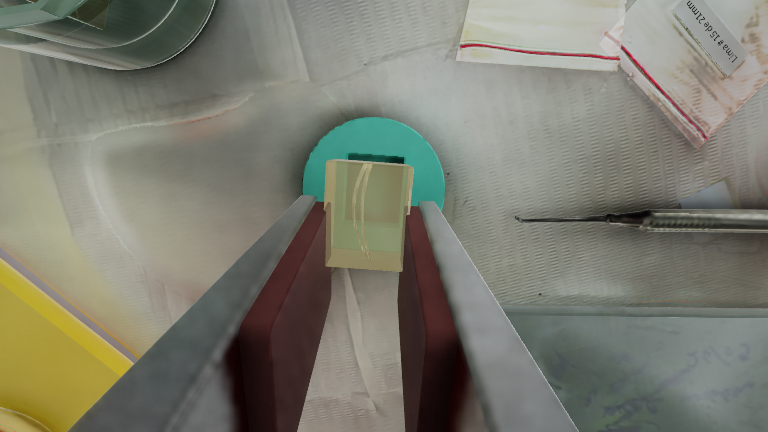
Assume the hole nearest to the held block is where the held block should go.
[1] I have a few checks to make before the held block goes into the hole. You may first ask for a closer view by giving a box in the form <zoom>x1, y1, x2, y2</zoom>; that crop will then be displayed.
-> <zoom>300, 120, 470, 290</zoom>
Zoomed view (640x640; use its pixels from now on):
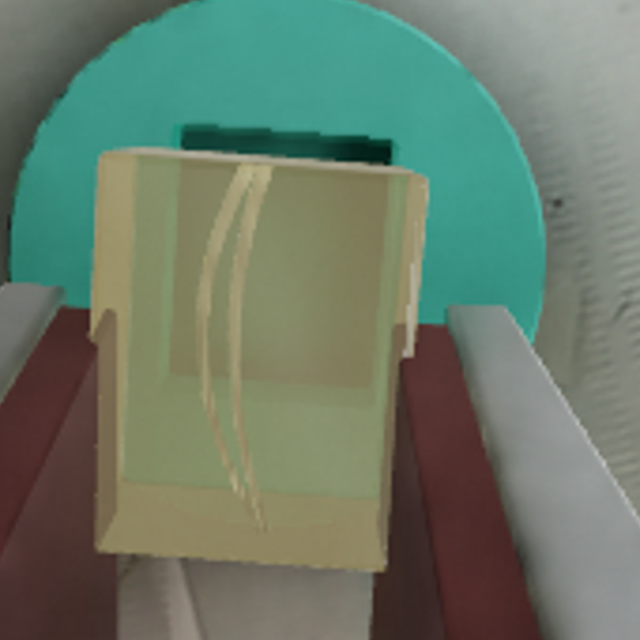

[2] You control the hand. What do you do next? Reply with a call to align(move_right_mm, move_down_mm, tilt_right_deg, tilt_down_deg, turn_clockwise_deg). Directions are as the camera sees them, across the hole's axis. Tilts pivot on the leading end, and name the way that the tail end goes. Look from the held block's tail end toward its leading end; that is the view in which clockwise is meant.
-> align(-0.1, 0.2, 0, 1, 0)

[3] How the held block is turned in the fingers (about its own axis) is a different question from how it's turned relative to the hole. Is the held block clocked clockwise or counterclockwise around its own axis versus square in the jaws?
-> Clockwise

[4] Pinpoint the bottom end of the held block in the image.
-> [261, 327]

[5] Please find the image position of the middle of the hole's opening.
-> [275, 269]

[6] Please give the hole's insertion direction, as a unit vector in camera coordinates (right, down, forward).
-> [0.00, -0.19, 0.98]

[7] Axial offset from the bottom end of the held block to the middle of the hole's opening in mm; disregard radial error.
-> Can't tell exactly when looking along the axis: roughly 22 to 34 mm. A look from the side would help.

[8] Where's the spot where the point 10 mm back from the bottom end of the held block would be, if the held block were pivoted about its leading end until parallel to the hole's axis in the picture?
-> [253, 358]

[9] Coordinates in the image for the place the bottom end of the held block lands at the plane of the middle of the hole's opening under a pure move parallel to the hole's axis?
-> [276, 266]
